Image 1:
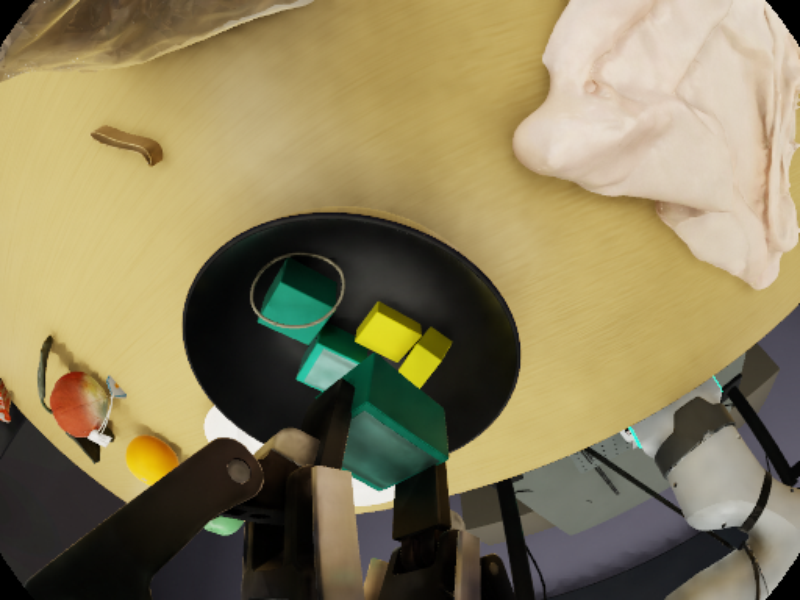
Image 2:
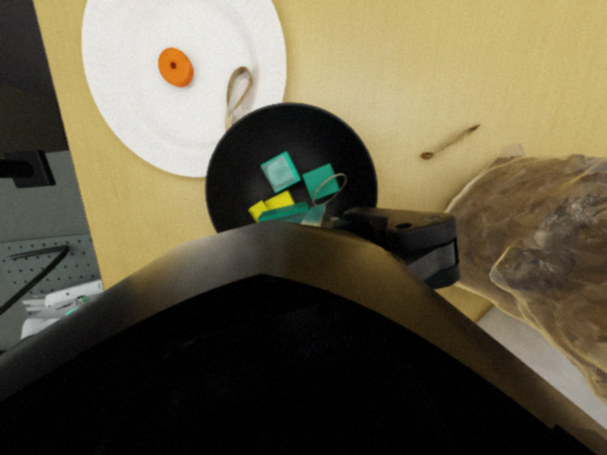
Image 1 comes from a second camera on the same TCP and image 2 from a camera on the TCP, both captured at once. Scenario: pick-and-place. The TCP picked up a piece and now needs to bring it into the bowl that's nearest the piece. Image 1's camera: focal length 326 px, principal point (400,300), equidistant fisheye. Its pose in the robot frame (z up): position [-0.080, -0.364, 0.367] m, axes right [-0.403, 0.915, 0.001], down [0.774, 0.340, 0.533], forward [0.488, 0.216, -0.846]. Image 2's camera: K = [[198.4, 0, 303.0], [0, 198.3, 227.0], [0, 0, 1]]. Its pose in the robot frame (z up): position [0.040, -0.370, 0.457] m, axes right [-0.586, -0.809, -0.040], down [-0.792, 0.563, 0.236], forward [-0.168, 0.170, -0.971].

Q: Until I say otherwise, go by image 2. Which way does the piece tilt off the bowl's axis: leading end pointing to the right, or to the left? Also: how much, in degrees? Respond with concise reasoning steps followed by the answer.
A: Leading end at (288,225)
10 mm back along its center line: (288,228)
If it were straight, that would be at (287,227)
The difference has a component of 1.1 px to the right
At about 1.14 px/mm, that's 1.1 / 1.14 = 1.0 mm
Its tail end leans asin(1.0 / 10) = 6° that way, so its leading end points to the left
Final answer: Left, 6 deg

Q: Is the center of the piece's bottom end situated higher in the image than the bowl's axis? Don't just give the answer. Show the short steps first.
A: Leading end at (288,225), bowl at (290,199)
Gap along the axis ≈ 18.6 mm
Pushed straight in, it lands at (291,221)
Its miss has a component of 22.2 px toward the bottom of the picture
Scale that way ≈ 0.99 px/mm
Offset = 22.2 / 0.99 = 22.4 mm
Final answer: No
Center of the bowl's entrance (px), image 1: (342,388)
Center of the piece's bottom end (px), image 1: (379,403)
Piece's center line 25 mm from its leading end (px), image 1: (374,451)
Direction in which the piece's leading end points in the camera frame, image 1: [0.03, -0.45, 0.89]
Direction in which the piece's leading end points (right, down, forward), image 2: [-0.06, -0.26, 0.96]
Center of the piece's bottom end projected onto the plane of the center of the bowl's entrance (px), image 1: (381,372)
